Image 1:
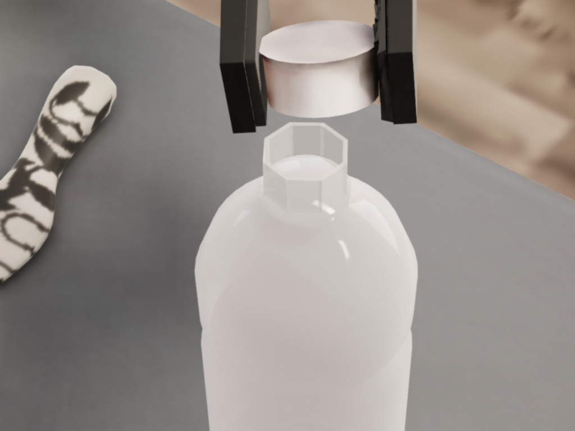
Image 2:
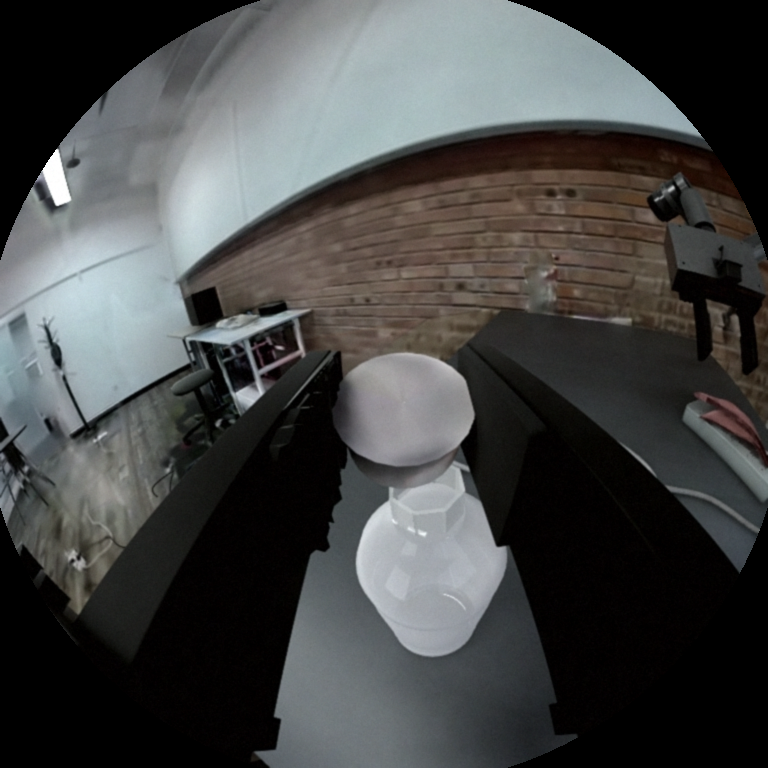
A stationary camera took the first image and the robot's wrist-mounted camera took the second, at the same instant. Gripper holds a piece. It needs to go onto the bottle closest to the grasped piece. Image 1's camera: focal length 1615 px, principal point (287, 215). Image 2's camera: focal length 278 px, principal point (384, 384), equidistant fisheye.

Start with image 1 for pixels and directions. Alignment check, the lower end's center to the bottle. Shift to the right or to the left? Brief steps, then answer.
Lower end at (323, 96), bottle at (305, 151)
Gap along the axis ≈ 21.2 mm
Pushed straight on, it lands at (323, 150)
Its miss has a component of 17.7 px to the right
Scale that way ≈ 3.42 px/mm
Offset = 17.7 / 3.42 = 5.2 mm
Final answer: Left

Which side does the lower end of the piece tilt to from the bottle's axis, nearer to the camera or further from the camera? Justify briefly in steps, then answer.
If it were straight, the piece would be seen about 48° from end-on
It's seen about 68° from end-on
Its upper end leans 68 - 48 = 20° further from the camera, so its lower end points nearer to the camera
Final answer: Nearer

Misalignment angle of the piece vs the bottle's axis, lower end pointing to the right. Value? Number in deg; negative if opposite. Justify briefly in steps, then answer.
Lower end at (323, 96)
10 mm back along its center line: (320, 63)
If it were straight, that would be at (323, 69)
The difference has a component of 2.9 px to the left
At about 3.58 px/mm, that's 2.9 / 3.58 = 0.8 mm
Its upper end leans asin(0.8 / 10) = 5° that way, so its lower end points to the right
Final answer: 5
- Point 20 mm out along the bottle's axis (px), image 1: (305, 99)
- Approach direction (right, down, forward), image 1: [0.01, 0.70, 0.72]
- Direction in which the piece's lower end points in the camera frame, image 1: [0.09, 0.90, 0.43]
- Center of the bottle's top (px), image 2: (426, 483)
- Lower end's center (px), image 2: (403, 437)
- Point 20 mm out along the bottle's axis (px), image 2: (421, 437)
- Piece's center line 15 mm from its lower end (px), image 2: (403, 404)
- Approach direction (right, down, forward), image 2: [0.15, 0.88, 0.45]
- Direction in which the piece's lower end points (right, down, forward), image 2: [0.06, 0.68, 0.73]
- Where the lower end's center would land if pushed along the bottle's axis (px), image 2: (410, 486)
